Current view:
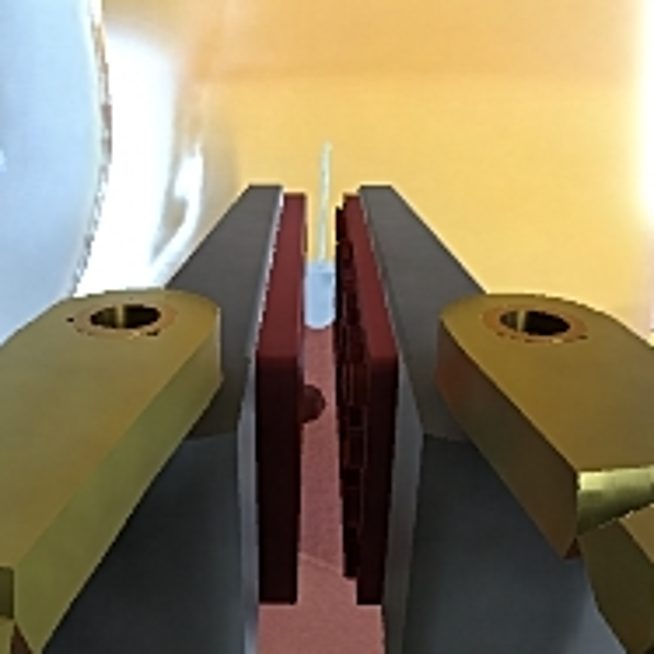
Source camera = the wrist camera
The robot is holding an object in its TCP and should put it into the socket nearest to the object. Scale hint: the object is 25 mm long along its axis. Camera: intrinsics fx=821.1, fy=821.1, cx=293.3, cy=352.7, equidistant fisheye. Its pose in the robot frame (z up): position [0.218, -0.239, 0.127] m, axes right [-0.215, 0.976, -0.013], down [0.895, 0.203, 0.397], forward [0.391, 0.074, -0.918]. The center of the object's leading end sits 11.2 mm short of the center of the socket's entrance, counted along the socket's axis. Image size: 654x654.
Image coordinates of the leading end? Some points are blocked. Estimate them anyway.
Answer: (317, 326)
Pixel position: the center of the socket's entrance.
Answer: (298, 402)
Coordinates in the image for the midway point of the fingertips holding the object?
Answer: (320, 274)
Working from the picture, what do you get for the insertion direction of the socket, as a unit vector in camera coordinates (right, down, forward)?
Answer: [-0.04, 0.68, 0.73]
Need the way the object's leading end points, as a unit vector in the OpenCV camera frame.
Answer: [-0.03, 0.92, 0.39]
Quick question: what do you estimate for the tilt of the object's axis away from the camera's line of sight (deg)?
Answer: 69 degrees
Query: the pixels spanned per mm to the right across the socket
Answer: 7.1
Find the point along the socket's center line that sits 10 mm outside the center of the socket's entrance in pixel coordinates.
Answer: (301, 354)
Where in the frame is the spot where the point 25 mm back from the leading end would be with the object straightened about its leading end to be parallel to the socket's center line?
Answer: (329, 173)
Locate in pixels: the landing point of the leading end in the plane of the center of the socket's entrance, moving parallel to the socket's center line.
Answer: (313, 381)
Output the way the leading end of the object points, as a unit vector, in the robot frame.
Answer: [0.98, 0.18, 0.01]
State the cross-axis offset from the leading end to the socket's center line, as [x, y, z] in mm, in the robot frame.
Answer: [1.9, -1.7, 3.7]
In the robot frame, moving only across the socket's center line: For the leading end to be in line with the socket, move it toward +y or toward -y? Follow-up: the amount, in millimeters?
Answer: -y, 2 mm
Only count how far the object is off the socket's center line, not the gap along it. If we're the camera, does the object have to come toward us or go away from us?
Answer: toward us
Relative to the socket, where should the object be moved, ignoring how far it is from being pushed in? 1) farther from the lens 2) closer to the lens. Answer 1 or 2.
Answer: 2
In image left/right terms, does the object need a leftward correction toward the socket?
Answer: Yes
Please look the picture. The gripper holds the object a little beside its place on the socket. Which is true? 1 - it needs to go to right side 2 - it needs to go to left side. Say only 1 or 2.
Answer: 2
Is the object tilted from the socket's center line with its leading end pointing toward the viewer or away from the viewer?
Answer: Toward
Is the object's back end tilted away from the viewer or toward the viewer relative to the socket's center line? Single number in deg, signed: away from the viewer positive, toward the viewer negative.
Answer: 24
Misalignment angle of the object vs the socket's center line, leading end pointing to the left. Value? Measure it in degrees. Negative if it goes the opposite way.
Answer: -1
